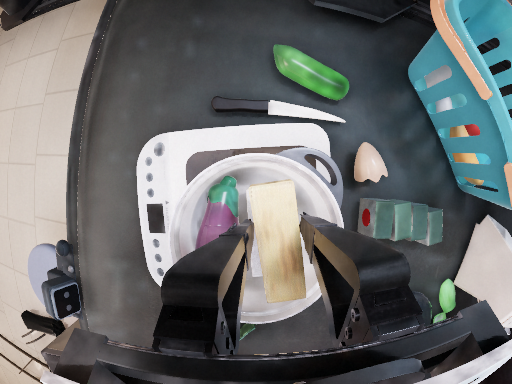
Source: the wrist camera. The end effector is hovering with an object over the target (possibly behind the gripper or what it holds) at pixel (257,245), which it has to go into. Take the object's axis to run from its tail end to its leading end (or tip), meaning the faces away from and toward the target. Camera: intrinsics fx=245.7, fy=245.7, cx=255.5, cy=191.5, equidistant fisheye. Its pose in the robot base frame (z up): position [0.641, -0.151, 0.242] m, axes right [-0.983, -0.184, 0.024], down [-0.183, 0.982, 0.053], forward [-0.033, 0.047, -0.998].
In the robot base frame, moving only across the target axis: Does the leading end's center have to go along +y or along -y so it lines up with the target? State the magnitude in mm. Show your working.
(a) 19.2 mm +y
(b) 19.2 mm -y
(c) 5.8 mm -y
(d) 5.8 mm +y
Move right ≈ -13.4 mm, along [-0.90, -0.44, 0.00]
Move farther from the camera ≈ -0.1 mm, along [-0.44, 0.90, 0.00]
y: -13.4 × -0.44 + -0.1 × 0.9 = 5.8 mm
So: d
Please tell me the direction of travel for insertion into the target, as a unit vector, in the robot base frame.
[0.00, 0.00, -1.00]
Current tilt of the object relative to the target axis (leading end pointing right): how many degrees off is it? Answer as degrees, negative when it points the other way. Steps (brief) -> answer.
Leading end at (279,242)
10 mm back along its center line: (280,248)
If it were straight, that would be at (281,246)
The difference has a component of 1.4 px left
At about 1.75 px/mm, that's 1.4 / 1.75 = 0.8 mm
Its tail end leans asin(0.8 / 10) = 5° that way, so its leading end points right
So: 5
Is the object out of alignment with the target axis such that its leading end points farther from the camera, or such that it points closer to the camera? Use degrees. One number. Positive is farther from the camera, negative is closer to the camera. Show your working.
Leading end at (279,242)
10 mm back along its center line: (280,248)
If it were straight, that would be at (281,246)
The difference has a component of 1.3 px farther from the camera
At about 1.65 px/mm, that's 1.3 / 1.65 = 0.8 mm
Its tail end leans asin(0.8 / 10) = 5° that way, so its leading end points closer to the camera
So: -5
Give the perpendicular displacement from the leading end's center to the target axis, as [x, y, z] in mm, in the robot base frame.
[12.1, 5.8, 0.0]
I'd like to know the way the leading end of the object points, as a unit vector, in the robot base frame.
[-0.04, -0.11, -0.99]
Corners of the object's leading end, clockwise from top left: (249,184), (291,178), (304,290), (267,296)
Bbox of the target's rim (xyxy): [172, 155, 342, 320]
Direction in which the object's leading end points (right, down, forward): [0.04, -0.15, 0.99]
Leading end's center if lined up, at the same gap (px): (258,247)
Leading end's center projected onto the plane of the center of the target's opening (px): (278,240)
